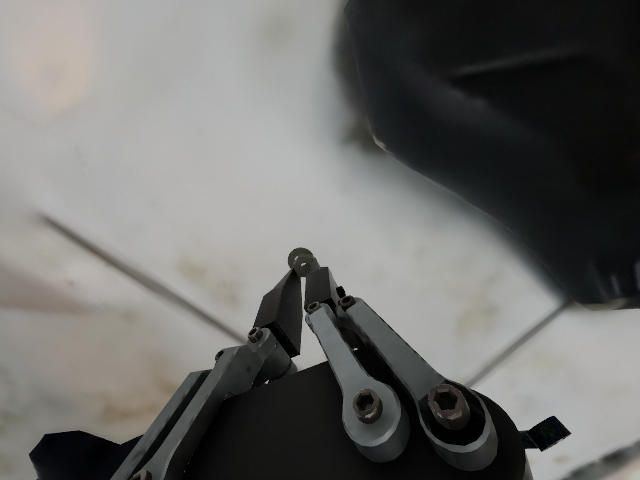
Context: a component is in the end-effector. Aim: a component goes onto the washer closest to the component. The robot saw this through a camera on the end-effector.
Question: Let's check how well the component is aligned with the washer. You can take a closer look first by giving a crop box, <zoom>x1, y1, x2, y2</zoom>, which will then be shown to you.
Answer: <zoom>250, 220, 350, 320</zoom>
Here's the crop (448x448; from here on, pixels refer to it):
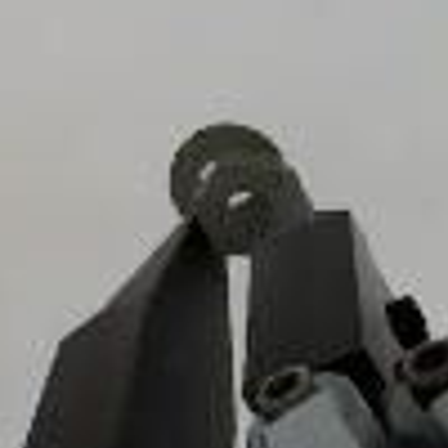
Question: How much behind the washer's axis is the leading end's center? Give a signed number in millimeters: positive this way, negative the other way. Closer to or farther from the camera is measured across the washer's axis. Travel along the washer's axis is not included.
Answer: 0
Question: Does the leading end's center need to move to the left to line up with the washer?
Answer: Yes
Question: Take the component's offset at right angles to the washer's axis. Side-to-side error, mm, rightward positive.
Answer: 3 mm
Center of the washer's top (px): (228, 184)
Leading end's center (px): (249, 194)
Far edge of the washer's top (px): (224, 239)
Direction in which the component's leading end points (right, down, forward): [-0.03, -0.38, 0.92]
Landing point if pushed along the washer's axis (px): (249, 186)
